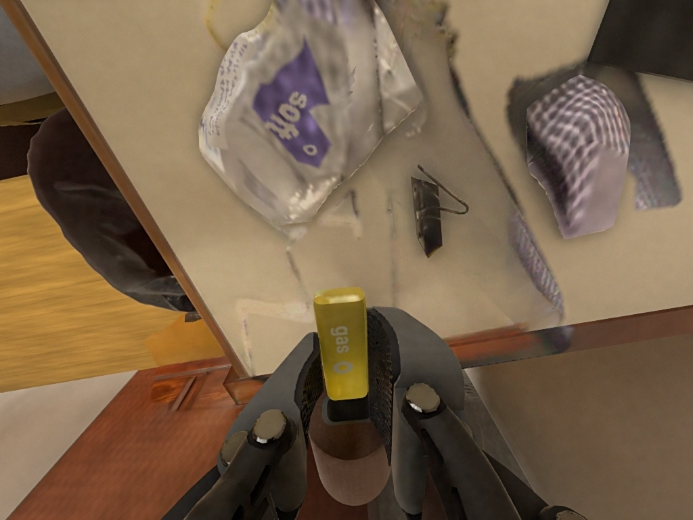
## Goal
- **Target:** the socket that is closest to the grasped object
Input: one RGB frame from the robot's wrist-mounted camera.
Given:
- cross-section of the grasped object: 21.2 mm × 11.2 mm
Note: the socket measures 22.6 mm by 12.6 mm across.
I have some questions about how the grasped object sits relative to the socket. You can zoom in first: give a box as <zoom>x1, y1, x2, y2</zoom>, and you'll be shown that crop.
<zoom>280, 240, 510, 470</zoom>
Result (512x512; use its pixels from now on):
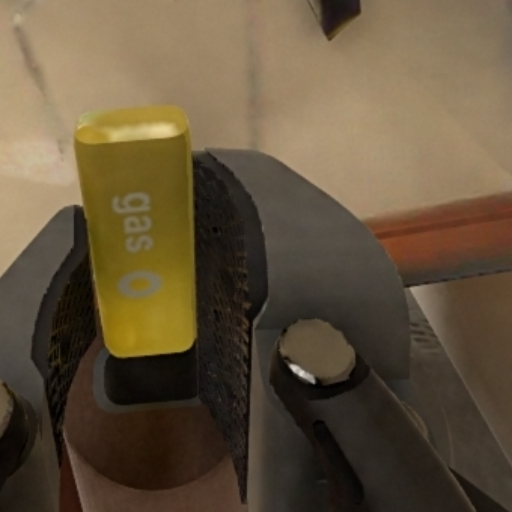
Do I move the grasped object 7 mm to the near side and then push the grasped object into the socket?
Yes. It's already straight, so go ahead.
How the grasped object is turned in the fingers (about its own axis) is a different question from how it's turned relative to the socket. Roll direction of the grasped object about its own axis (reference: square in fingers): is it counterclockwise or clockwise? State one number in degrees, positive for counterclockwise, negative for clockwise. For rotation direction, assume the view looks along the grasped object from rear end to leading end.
0
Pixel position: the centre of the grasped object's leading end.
(150, 335)
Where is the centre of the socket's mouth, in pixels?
(154, 372)
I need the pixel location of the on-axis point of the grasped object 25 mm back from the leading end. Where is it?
(143, 260)
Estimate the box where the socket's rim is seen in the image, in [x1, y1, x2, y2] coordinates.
[103, 342, 205, 405]
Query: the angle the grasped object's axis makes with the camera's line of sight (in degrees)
34
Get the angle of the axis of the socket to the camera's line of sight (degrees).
30
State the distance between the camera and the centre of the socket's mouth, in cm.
13.5 cm
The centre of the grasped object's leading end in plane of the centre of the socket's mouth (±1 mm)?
no
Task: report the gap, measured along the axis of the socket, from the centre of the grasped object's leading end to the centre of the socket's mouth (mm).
3
